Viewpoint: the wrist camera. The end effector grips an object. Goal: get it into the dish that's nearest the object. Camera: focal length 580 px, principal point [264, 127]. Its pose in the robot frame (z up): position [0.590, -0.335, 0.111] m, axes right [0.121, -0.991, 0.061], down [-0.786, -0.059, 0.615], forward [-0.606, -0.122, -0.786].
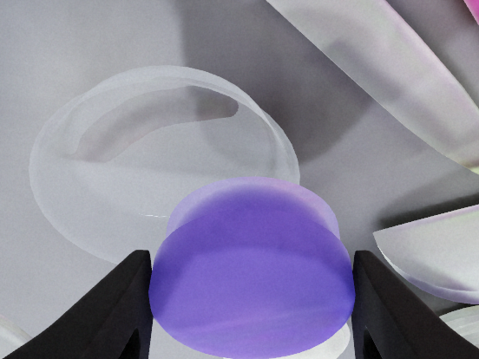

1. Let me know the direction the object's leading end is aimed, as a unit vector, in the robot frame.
[0.05, -0.05, -1.00]

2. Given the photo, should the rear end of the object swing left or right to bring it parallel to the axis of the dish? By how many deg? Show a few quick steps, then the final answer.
Leading end at [253, 236]
10 mm back along its center line: [252, 274]
If it were straight, that would be at [255, 273]
The difference has a component of 2.6 px left
At about 4.85 px/mm, that's 2.6 / 4.85 = 0.5 mm
Its rear end leans asin(0.5 / 10) = 3° that way, so its leading end points right
So: right, 3°

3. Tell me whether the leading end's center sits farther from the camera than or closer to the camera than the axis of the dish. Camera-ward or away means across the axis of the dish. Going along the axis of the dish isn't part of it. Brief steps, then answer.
Leading end at [253, 236], dish at [167, 186]
Gap along the axis ≈ 10.8 mm
Pushed straight in, it lands at [250, 200]
Its miss has a component of 13.2 px farther from the camera
Scale that way ≈ 3.12 px/mm
Offset = 13.2 / 3.12 = 4.2 mm
So: farther

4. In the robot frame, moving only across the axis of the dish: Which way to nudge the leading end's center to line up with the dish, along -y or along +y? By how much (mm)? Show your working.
Move right ≈ -19.1 mm, along [0.05, -1.00, 0.00]
Move farther from the camera ≈ -4.2 mm, along [-1.00, -0.05, 0.00]
y: -19.1 × -1.0 + -4.2 × -0.05 = 19.3 mm
So: +y, 19.3 mm

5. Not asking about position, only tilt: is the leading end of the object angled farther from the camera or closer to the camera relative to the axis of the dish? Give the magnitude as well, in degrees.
closer, 3°

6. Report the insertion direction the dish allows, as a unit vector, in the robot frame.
[0.00, 0.00, -1.00]
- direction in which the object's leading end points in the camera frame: [0.00, -0.65, 0.76]
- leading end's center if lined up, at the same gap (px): [164, 222]
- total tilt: 4°
